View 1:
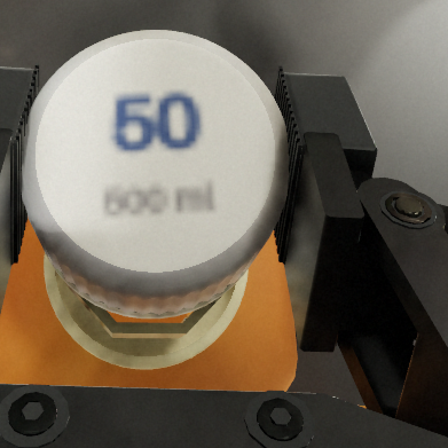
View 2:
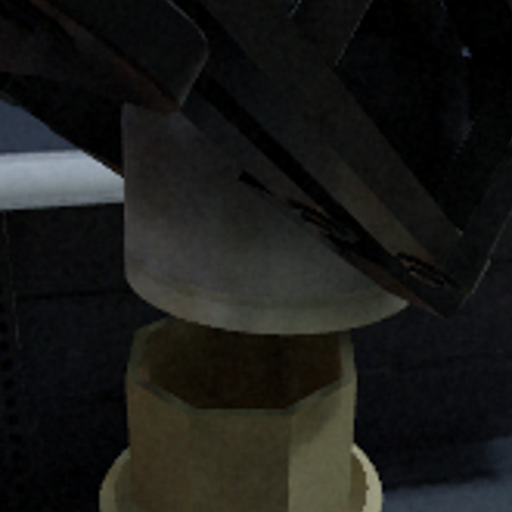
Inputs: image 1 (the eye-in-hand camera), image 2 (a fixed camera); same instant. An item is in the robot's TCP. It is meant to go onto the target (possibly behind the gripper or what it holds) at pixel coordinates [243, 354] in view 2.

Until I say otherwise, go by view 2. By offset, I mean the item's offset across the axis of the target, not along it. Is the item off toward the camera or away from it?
away
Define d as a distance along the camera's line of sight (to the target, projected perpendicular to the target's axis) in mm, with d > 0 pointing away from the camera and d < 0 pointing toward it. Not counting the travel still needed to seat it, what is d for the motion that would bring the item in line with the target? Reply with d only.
-3.8
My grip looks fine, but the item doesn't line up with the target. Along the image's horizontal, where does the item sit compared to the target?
To the right of it.
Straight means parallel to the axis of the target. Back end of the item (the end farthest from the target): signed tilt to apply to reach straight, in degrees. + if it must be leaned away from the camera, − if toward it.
-3.2°
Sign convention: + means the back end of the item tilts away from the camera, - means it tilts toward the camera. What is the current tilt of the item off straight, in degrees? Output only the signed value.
+3.2
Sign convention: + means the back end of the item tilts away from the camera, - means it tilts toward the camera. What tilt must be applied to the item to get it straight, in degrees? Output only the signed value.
-3.2
